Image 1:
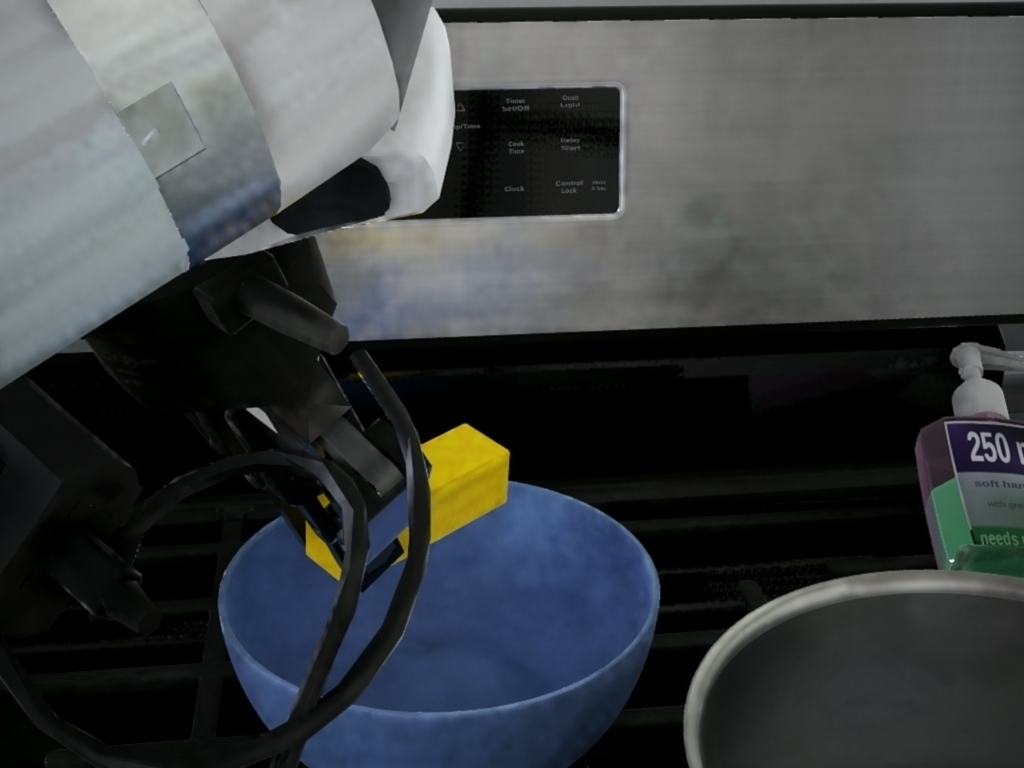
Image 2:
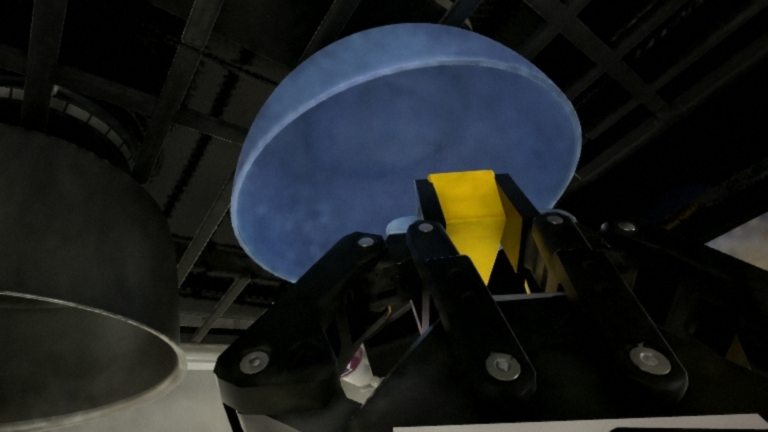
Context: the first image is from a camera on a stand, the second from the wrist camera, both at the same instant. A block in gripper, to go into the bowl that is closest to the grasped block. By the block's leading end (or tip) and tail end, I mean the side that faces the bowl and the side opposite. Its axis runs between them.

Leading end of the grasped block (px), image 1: (409, 528)
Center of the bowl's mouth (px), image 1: (440, 580)
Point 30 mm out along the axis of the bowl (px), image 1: (439, 513)
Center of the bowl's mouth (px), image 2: (411, 209)
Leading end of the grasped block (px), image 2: (450, 231)
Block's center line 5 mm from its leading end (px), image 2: (452, 240)
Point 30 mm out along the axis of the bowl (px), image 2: (426, 261)
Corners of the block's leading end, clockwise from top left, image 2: (427, 172), (493, 168), (467, 274), (419, 277)
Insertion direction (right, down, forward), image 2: [-0.19, -0.79, 0.58]
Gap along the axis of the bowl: 18 mm
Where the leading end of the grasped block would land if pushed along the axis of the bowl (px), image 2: (440, 201)
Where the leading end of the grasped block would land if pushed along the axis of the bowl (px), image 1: (410, 568)

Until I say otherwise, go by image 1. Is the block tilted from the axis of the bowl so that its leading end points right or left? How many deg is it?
2° left

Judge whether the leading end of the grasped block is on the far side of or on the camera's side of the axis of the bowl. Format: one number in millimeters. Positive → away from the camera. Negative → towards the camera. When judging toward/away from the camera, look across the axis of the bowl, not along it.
9

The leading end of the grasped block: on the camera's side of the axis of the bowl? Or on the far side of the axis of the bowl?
Far side

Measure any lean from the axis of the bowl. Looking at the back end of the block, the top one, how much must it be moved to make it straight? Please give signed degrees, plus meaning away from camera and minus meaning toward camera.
+8°

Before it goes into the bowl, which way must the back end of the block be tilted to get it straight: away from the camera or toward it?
The back end must be tilted 8° away from the camera.

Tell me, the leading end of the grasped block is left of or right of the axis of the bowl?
Left

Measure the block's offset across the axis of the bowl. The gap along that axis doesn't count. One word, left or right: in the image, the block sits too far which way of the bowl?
left
